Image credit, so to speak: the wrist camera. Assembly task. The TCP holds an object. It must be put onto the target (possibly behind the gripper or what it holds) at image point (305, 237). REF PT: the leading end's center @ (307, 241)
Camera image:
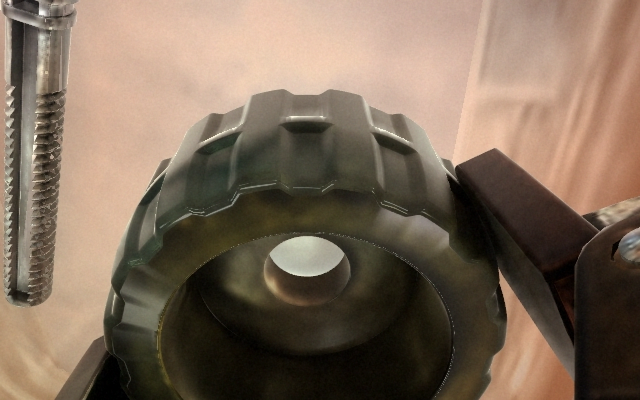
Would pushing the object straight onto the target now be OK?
Not yet. Tilt the object's tail end 3 degrees left, pivoting on its leading end. Then guide it straight on.
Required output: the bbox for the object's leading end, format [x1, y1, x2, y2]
[144, 86, 467, 358]
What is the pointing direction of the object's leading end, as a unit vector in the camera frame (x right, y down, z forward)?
[-0.02, -0.49, 0.87]
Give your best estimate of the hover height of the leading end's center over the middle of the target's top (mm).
2 mm
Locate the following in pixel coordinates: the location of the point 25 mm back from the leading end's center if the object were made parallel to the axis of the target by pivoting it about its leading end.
(298, 334)
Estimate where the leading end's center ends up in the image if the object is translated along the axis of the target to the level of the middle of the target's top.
(307, 235)
